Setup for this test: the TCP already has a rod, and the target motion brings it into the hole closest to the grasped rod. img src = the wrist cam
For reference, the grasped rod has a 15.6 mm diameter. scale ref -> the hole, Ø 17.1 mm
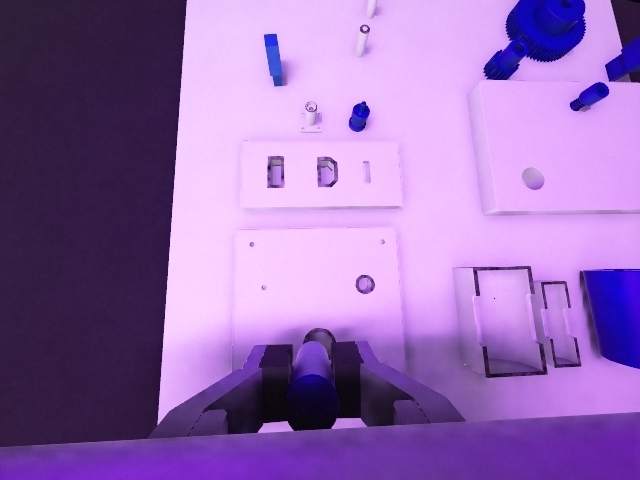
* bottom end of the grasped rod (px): x=312, y=357
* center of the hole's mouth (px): x=319, y=345
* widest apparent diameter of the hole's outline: 28 px
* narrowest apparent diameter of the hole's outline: 26 px
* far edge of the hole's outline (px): x=320, y=360
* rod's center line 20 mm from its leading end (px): x=312, y=371
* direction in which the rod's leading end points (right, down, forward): [-0.03, 0.26, 0.97]
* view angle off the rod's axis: 14 degrees
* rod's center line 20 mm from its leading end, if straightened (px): x=312, y=377
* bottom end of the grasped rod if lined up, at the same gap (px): x=322, y=366
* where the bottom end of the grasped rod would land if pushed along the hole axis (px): x=311, y=338

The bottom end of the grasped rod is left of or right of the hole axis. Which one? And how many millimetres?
4.7 mm left

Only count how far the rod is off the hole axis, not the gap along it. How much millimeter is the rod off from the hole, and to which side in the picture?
4.7 mm to the left

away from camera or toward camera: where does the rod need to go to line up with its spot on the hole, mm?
away from camera, 4.9 mm

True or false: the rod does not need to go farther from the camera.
False

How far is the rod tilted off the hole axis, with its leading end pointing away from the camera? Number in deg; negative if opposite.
+7

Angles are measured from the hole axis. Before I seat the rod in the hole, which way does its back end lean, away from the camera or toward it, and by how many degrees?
Toward the camera, by 7 degrees.
